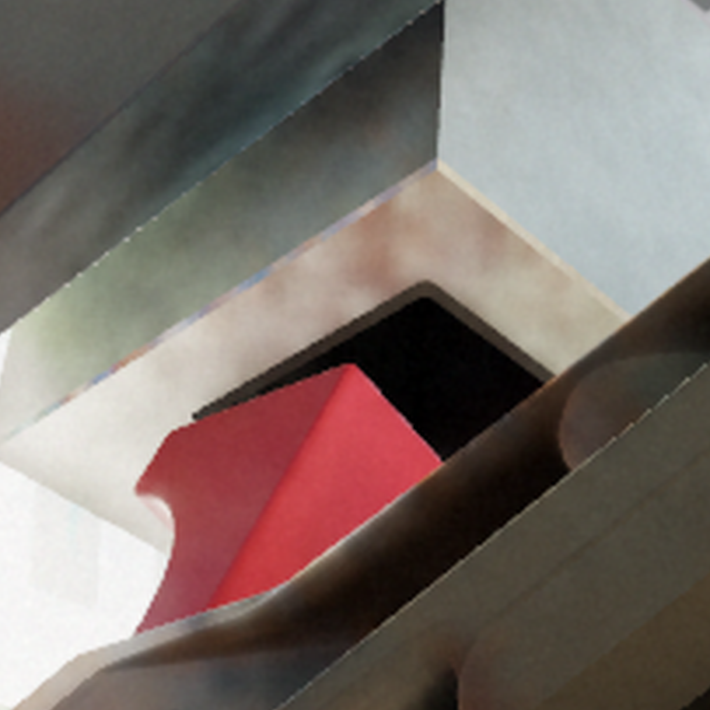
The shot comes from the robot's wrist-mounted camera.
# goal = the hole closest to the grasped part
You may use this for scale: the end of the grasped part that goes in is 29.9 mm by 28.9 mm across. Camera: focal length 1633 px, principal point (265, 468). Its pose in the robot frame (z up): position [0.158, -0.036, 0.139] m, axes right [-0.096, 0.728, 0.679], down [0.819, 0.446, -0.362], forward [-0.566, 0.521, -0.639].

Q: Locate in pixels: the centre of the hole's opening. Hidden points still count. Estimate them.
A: (418, 432)
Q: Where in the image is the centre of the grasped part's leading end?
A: (349, 495)
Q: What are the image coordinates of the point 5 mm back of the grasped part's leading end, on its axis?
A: (330, 531)
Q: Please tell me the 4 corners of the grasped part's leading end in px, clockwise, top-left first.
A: (167, 428), (355, 356), (542, 566), (345, 609)
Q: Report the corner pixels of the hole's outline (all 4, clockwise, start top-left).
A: (210, 417), (425, 294), (629, 447), (412, 544)
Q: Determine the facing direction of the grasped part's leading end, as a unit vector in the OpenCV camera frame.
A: [0.41, -0.71, 0.57]
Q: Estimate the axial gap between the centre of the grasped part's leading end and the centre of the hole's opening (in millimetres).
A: 10.0
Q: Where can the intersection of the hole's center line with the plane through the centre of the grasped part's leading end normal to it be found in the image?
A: (414, 510)
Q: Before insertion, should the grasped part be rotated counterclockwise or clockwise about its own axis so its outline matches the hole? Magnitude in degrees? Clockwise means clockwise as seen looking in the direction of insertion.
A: 1 degree counterclockwise
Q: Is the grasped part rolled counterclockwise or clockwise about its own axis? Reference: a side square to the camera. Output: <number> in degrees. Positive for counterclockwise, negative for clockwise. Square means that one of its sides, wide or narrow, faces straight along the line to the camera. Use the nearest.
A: -30
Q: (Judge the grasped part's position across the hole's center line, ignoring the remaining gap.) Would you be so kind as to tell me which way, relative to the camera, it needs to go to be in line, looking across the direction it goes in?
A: Away from the camera
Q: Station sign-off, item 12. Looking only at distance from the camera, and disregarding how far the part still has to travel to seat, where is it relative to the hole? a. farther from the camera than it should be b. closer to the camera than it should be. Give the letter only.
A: b
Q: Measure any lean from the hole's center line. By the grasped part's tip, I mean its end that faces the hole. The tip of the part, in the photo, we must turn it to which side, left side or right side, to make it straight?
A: left
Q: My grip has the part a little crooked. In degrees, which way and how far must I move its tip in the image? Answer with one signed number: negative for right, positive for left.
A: 19°
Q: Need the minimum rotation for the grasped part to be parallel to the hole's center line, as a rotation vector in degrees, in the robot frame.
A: [0, -10, 16]
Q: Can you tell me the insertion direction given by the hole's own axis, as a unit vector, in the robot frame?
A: [-1.00, 0.00, 0.00]
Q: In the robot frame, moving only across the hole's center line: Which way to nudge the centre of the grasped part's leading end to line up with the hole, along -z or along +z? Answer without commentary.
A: +z
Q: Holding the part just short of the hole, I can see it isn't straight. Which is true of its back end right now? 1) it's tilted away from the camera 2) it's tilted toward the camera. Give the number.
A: 2
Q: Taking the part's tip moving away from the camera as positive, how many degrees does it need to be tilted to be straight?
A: -4°
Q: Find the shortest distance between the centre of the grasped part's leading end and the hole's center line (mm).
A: 7.0
